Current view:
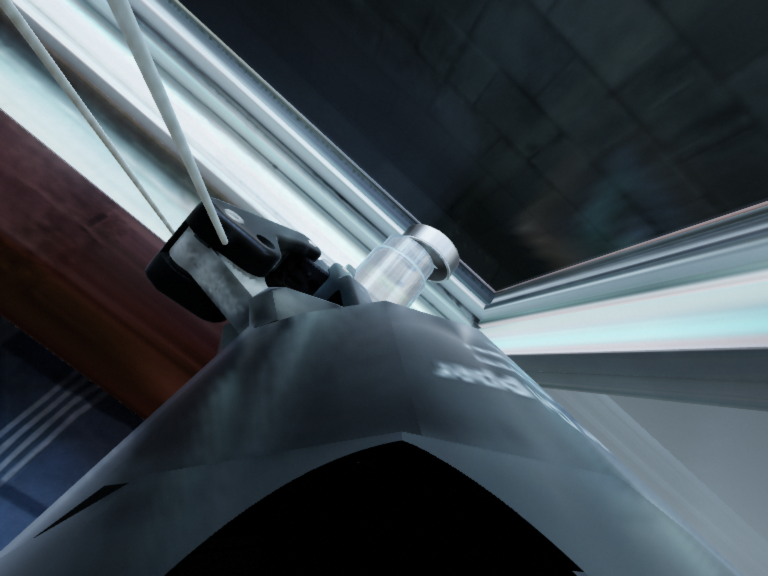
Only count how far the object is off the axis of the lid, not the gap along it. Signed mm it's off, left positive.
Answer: 8.7 mm
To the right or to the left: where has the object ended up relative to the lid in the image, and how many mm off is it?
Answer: To the left, 8.7 mm
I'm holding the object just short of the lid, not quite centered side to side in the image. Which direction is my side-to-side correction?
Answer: Rightward.
